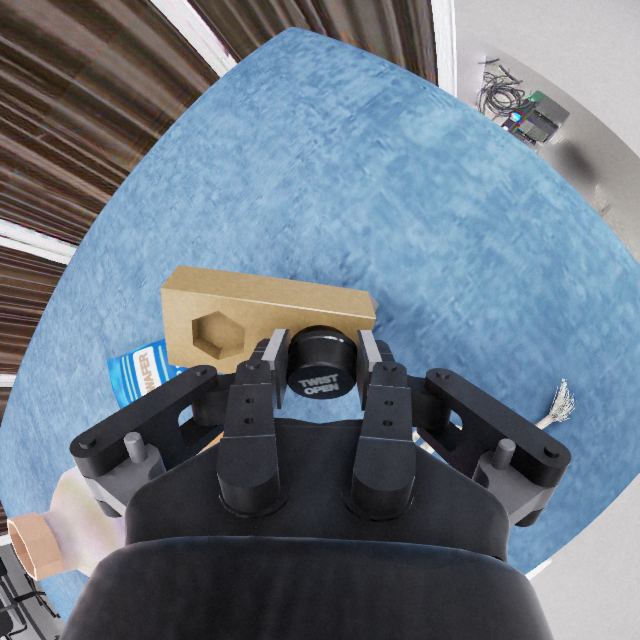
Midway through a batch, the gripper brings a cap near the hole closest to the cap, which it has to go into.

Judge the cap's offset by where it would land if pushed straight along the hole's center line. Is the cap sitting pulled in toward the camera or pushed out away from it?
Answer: Pulled in toward the camera, 14 mm.

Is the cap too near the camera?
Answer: Yes

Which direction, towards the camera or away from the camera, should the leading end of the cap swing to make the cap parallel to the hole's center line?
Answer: away

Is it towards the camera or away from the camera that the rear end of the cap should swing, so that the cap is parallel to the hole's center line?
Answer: towards

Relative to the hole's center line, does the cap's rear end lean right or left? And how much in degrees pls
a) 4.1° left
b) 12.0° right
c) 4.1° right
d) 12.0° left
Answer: a

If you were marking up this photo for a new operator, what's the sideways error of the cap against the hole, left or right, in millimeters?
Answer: Right, 2 mm

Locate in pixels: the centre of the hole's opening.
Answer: (319, 350)

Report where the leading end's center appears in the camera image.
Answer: (322, 353)

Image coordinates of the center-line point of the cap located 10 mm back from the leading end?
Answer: (322, 370)

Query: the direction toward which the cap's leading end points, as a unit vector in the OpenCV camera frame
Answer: [0.03, -0.74, 0.67]

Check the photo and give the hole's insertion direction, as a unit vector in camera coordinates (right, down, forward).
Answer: [-0.03, -0.55, 0.83]

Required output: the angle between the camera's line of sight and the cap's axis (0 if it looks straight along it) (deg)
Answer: 53.7

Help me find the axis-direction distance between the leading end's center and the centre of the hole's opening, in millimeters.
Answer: 19

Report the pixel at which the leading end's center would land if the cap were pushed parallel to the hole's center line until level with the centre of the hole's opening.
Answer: (321, 329)
